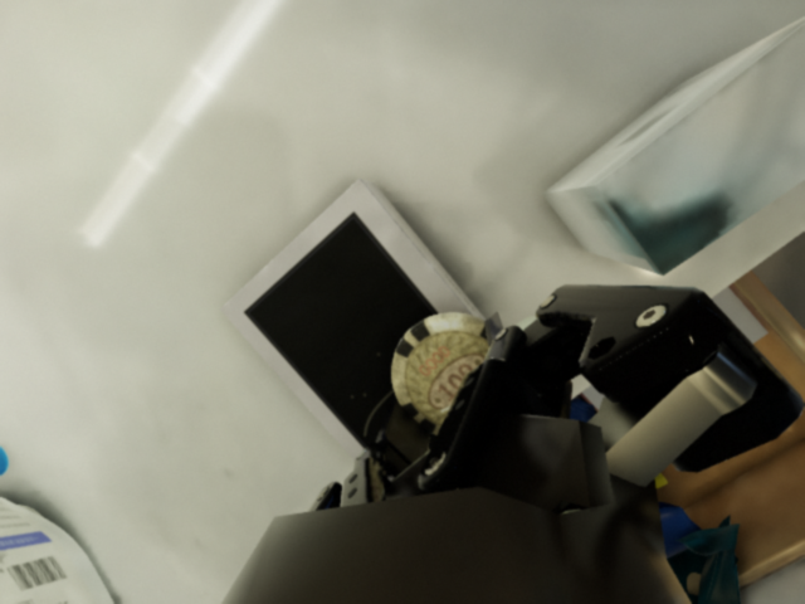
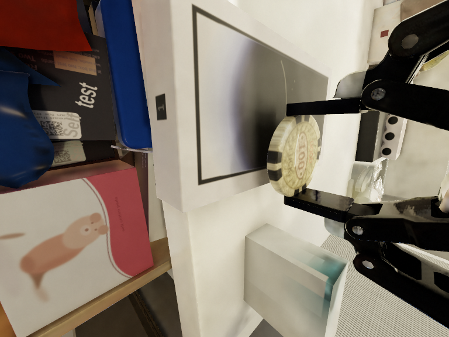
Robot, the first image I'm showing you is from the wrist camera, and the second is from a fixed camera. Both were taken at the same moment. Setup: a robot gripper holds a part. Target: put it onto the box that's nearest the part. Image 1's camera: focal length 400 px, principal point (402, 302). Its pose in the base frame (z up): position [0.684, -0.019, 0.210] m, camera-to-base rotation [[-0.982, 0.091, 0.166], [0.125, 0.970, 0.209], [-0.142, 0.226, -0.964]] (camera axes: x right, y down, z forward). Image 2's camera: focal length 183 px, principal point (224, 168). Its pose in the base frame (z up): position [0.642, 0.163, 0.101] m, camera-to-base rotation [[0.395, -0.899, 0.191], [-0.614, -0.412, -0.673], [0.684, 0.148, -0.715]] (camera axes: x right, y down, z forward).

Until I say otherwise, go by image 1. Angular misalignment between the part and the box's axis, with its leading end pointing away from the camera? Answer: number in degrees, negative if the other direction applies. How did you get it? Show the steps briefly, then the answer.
Leading end at (456, 374)
10 mm back along its center line: (457, 384)
If it were straight, that would be at (456, 384)
The difference has a component of 0.3 px further from the camera
At about 2.18 px/mm, that's 0.3 / 2.18 = 0.1 mm
Its back end leans asin(0.1 / 10) = 1° that way, so its leading end points nearer to the camera
=> -1

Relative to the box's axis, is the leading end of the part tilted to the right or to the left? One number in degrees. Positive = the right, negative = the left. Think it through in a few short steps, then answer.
Leading end at (456, 374)
10 mm back along its center line: (457, 384)
If it were straight, that would be at (456, 384)
The difference has a component of 1.0 px to the right
At about 2.38 px/mm, that's 1.0 / 2.38 = 0.4 mm
Its back end leans asin(0.4 / 10) = 2° that way, so its leading end points to the left
=> -2

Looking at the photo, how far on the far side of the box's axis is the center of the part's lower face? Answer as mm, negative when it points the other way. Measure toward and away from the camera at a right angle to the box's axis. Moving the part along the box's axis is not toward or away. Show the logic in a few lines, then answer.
Image 1: leading end at (456, 374), box at (403, 386)
Image 2: leading end at (292, 155), box at (284, 115)
Let g be the gap along the axis, d the offset away from image 1's camera, and s the offset to the right in image 1
s ≈ 23.4 mm
In image 1 it looks -12.4 mm out along the axis: 0.44 g + 0.89 d - 0.12 s = -12.4
In image 2 it looks 5.5 mm out along the axis: 0.87 g - 0.29 d - 0.39 s = 5.5
Solving: g = 11.3 mm, d = -16.4 mm
=> -16.4

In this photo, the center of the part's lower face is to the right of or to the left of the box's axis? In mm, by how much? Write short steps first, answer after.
Leading end at (456, 374), box at (403, 386)
Gap along the axis ≈ 11.4 mm
Pushed straight on, it lands at (456, 364)
Its miss has a component of 48.6 px to the right
Scale that way ≈ 2.08 px/mm
Offset = 48.6 / 2.08 = 23.4 mm
=> 23.4 mm right
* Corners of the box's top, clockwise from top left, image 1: (218, 309), (359, 176), (597, 467), (439, 557)
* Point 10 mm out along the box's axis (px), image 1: (400, 395)
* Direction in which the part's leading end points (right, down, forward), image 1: [0.10, -0.25, 0.96]
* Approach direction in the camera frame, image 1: [0.14, -0.23, 0.96]
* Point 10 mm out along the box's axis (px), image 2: (298, 114)
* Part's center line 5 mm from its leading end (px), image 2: (299, 156)
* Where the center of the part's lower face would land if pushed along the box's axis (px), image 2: (277, 153)

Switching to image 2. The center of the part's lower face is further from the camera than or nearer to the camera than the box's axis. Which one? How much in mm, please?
6.2 mm nearer

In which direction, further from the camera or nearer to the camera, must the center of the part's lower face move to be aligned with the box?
Further
